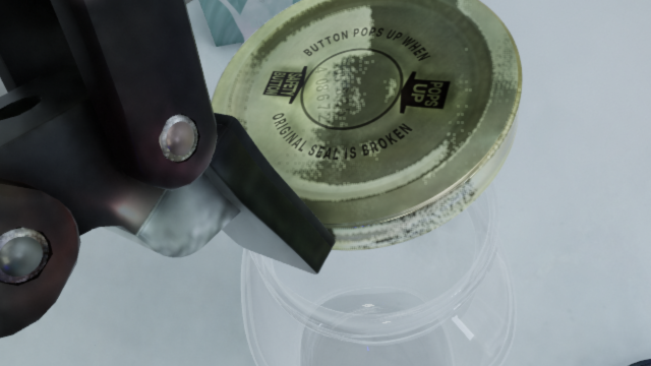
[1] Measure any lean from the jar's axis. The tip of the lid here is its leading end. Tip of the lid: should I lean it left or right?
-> Left.
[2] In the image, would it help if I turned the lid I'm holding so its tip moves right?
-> No
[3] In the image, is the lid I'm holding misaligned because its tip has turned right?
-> Yes
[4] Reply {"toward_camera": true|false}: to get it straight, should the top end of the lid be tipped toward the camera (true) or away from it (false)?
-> {"toward_camera": false}
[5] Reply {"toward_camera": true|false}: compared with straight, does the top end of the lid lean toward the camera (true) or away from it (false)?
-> {"toward_camera": true}
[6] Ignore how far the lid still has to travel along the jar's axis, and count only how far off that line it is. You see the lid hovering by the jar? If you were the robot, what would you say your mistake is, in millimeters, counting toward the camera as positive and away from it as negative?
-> -12.9 mm
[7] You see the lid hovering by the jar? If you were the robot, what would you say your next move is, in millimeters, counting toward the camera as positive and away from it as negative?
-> +12.9 mm
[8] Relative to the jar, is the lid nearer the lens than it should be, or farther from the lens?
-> Farther
